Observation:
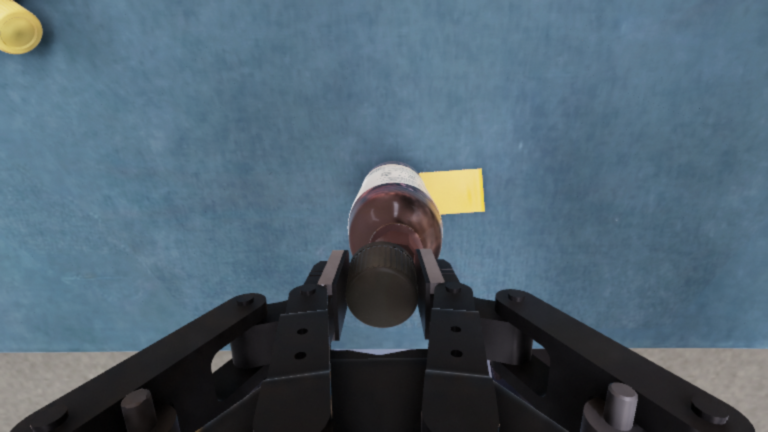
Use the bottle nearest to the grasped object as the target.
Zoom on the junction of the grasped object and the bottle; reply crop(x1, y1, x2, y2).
crop(300, 170, 440, 310)
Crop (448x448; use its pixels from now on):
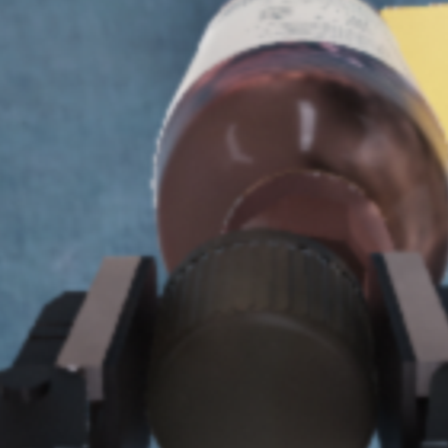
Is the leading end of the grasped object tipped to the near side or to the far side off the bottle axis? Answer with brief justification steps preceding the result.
If it were straight, the grasped object would be seen about 23° from end-on
It's seen about 34° from end-on
Its back end leans 34 - 23 = 11° to the far side, so its leading end points to the near side
Answer: Near side
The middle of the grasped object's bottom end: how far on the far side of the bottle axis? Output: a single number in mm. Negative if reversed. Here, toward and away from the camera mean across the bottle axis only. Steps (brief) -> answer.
Leading end at [263, 325], bottle at [307, 299]
Gap along the axis ≈ 19.2 mm
Pushed straight on, it lands at [265, 275]
Its miss has a component of 23.7 px to the near side
Scale that way ≈ 6.04 px/mm
Offset = 23.7 / 6.04 = 3.9 mm
Answer: -3.9
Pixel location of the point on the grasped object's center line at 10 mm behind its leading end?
[263, 368]
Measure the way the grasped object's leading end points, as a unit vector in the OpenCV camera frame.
[0.01, -0.42, 0.91]
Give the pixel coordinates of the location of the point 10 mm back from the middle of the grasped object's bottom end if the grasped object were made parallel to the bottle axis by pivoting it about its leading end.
[262, 356]
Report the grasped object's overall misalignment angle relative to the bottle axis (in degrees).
11°
